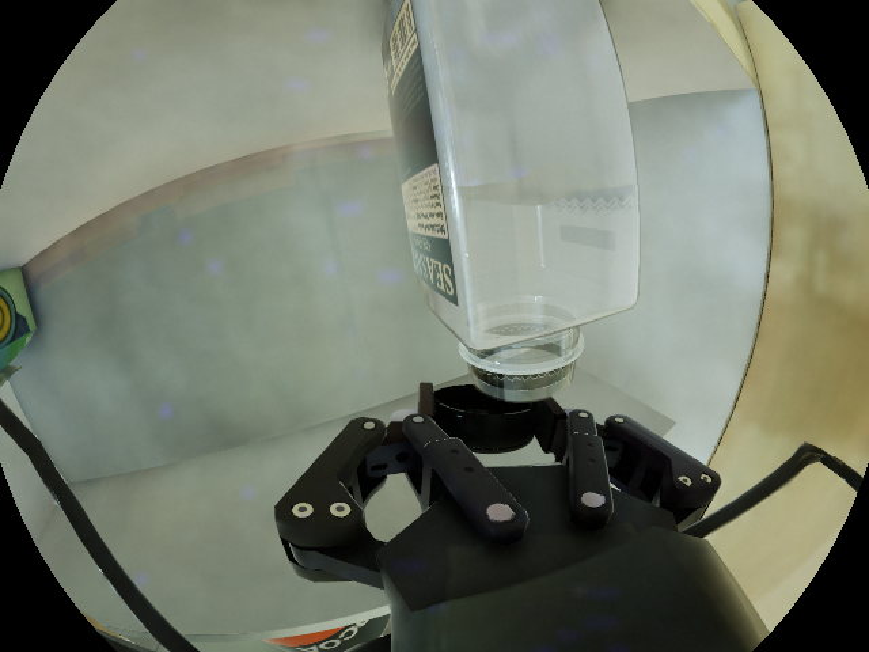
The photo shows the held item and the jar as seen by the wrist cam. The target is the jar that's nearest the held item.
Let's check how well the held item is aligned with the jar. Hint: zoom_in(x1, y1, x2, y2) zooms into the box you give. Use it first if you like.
zoom_in(330, 280, 620, 570)
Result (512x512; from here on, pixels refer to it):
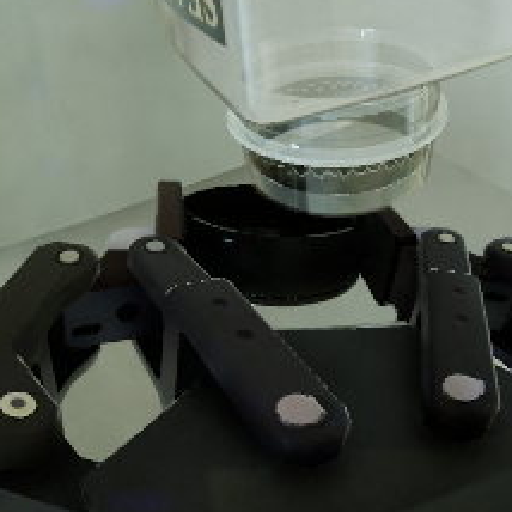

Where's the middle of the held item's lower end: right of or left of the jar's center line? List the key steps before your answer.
Leading end at x=273, y=206, jar at x=338, y=161
Gap along the axis ≈ 17.8 mm
Pushed straight on, it lands at x=268, y=154
Its miss has a component of 69.2 px left
Scale that way ≈ 3.72 px/mm
Offset = 69.2 / 3.72 = 18.6 mm
So: Left

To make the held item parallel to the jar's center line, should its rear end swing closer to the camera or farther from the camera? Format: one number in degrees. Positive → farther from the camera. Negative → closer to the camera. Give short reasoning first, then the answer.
Leading end at x=273, y=206
10 mm back along its center line: x=270, y=239
If it were straight, that would be at x=275, y=233
The difference has a component of 7.3 px closer to the camera
At about 2.11 px/mm, that's 7.3 / 2.11 = 3.5 mm
Its rear end leans asin(3.5 / 10) = 20° that way, so its leading end points farther from the camera
So: 20

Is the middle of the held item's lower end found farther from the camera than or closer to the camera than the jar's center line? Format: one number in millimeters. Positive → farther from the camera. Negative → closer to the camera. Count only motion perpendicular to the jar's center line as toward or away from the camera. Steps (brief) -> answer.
Leading end at x=273, y=206, jar at x=338, y=161
Gap along the axis ≈ 17.8 mm
Pushed straight on, it lands at x=268, y=154
Its miss has a component of 11.2 px farther from the camera
Scale that way ≈ 1.93 px/mm
Offset = 11.2 / 1.93 = 5.8 mm
So: 5.8

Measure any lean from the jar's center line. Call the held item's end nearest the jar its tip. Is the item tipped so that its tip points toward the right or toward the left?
Its tip points toward the right.

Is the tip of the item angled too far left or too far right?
Too far right
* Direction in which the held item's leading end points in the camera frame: [0.05, -1.00, -0.06]
